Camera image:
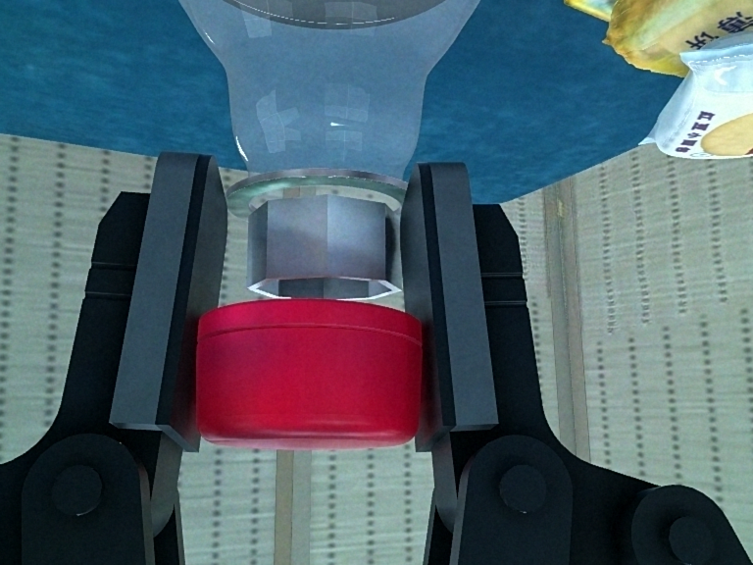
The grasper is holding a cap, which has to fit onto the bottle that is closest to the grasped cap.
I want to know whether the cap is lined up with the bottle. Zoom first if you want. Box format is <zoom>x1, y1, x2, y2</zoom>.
<zoom>130, 160, 530, 560</zoom>
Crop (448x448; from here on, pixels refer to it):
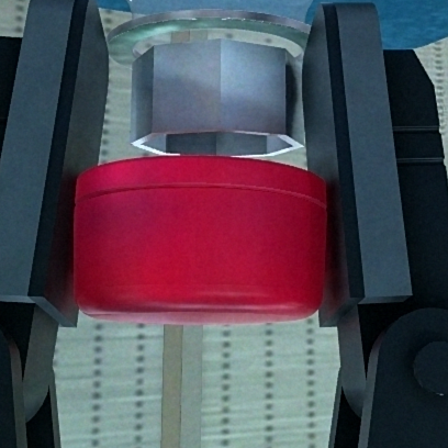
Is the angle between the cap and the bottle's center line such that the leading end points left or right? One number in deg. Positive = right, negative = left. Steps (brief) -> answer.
Leading end at (203, 186)
10 mm back along its center line: (201, 267)
If it were straight, that would be at (202, 267)
The difference has a component of 1.0 px left
At about 8.28 px/mm, that's 1.0 / 8.28 = 0.1 mm
Its rear end leans asin(0.1 / 10) = 1° that way, so its leading end points right
Answer: 1
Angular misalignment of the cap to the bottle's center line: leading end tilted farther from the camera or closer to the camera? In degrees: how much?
6° farther
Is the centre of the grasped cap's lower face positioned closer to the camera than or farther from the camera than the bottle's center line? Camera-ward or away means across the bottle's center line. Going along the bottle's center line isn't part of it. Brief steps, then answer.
Leading end at (203, 186), bottle at (218, 145)
Gap along the axis ≈ 7.8 mm
Pushed straight on, it lands at (204, 124)
Its miss has a component of 20.3 px closer to the camera
Scale that way ≈ 1.33 px/mm
Offset = 20.3 / 1.33 = 15.3 mm
Answer: closer
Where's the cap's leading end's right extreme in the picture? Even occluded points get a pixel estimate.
(325, 188)
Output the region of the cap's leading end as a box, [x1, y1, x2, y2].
[76, 153, 325, 209]
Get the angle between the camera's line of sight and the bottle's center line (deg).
80
